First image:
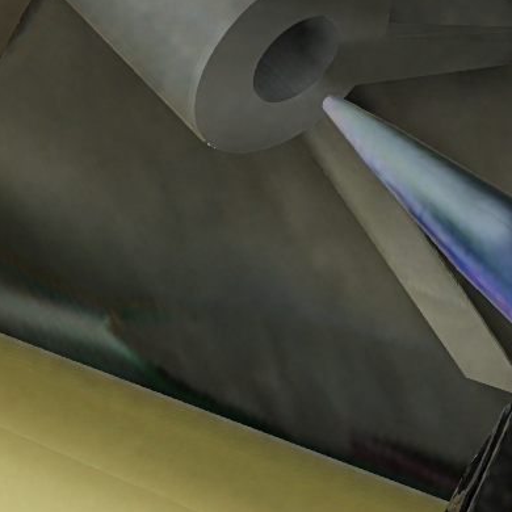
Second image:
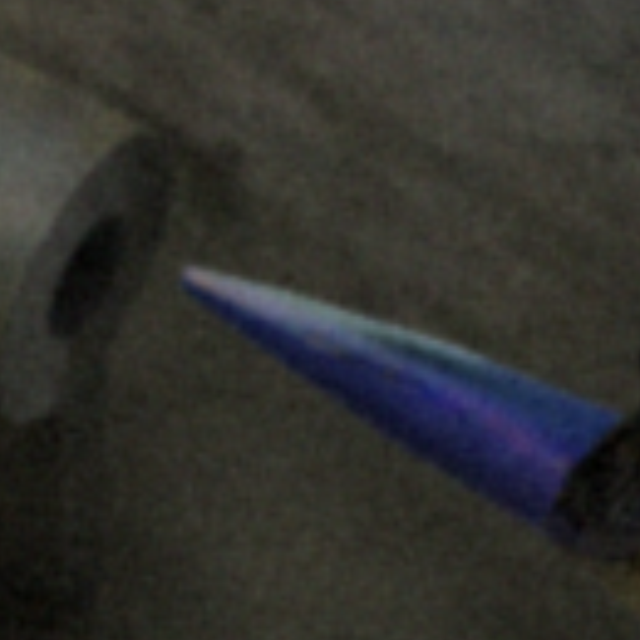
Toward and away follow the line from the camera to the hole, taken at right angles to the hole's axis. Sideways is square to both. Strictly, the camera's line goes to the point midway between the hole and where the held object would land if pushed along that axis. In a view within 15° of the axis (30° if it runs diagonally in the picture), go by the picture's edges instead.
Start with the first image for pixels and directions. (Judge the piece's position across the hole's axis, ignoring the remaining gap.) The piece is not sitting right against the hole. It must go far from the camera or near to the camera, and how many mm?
Far from the camera, by 3 mm.
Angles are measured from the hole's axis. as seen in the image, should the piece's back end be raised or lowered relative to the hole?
it should be lowered.
